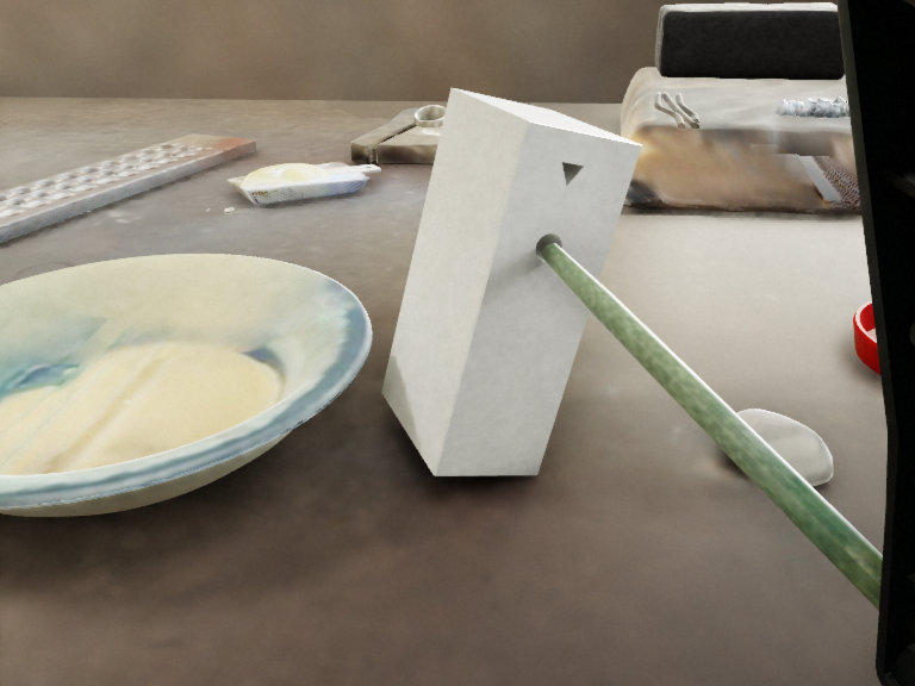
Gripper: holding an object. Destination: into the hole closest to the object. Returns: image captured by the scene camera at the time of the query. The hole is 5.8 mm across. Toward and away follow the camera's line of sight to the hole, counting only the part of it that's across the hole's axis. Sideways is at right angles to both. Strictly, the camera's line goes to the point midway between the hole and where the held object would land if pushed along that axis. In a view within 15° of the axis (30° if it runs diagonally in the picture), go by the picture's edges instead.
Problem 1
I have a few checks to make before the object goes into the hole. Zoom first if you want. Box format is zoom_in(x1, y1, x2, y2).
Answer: zoom_in(510, 200, 630, 320)
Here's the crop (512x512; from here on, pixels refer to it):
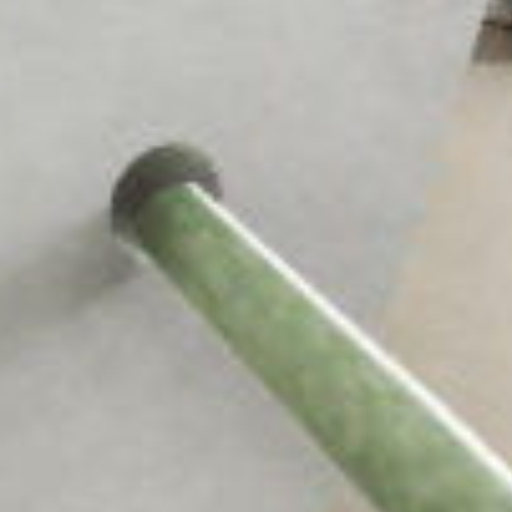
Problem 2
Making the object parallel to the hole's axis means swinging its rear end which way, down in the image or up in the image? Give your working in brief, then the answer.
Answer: Leading end at (163, 211)
20 mm back along its center line: (383, 432)
If it were straight, that would be at (384, 365)
The difference has a component of 56.0 px down in the image
At about 23.95 px/mm, that's 56.0 / 23.95 = 2.3 mm
Its rear end leans asin(2.3 / 20) = 7° that way, so its leading end points up in the image
Answer: Up
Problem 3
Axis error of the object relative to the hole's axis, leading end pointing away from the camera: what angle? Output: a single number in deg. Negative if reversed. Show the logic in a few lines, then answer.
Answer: Leading end at (163, 211)
20 mm back along its center line: (383, 432)
If it were straight, that would be at (384, 365)
The difference has a component of 42.9 px away from the camera
At about 18.49 px/mm, that's 42.9 / 18.49 = 2.3 mm
Its rear end leans asin(2.3 / 20) = 7° that way, so its leading end points toward the camera
Answer: -7
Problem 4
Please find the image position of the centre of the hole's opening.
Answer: (165, 203)
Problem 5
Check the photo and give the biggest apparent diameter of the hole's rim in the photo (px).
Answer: 128 px
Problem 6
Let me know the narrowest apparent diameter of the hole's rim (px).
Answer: 103 px
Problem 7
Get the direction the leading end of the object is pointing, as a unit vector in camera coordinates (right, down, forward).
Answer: [-0.39, -0.55, 0.74]
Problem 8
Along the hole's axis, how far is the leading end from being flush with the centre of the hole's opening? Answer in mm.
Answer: 0.3 mm
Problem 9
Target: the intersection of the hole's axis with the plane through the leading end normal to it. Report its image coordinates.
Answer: (168, 205)
